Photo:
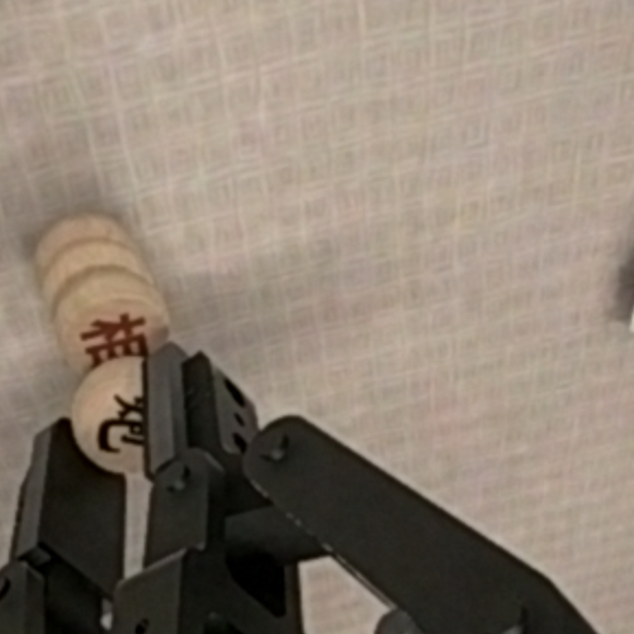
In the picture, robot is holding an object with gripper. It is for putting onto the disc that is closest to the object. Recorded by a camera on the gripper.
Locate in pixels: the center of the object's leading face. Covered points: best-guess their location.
(133, 401)
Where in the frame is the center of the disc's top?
(116, 341)
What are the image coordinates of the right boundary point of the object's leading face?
(187, 393)
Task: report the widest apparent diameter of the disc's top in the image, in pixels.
109 px
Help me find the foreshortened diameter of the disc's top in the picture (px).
84 px
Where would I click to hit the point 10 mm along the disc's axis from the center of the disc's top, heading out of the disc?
(123, 372)
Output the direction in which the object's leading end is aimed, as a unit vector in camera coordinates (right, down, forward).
[0.07, -0.47, 0.88]
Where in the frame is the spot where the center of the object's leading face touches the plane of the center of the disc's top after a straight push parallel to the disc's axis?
(128, 380)
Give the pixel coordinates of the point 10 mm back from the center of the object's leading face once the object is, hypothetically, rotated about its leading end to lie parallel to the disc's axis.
(141, 434)
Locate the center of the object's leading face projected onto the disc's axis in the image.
(121, 361)
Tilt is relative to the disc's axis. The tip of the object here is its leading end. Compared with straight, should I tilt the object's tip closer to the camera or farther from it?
Closer to the camera.
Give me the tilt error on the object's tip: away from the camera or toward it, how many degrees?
Away from the camera, 12.5°
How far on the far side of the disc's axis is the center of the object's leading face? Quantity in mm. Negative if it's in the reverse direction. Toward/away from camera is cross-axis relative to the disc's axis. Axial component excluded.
+11.8
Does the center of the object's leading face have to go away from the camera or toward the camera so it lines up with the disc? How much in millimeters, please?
Toward, 11.8 mm
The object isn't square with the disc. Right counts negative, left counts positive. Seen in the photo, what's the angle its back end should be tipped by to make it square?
-11.9°
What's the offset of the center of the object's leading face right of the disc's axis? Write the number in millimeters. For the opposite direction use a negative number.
+0.5
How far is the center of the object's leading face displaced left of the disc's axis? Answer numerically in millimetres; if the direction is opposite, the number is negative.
-0.5
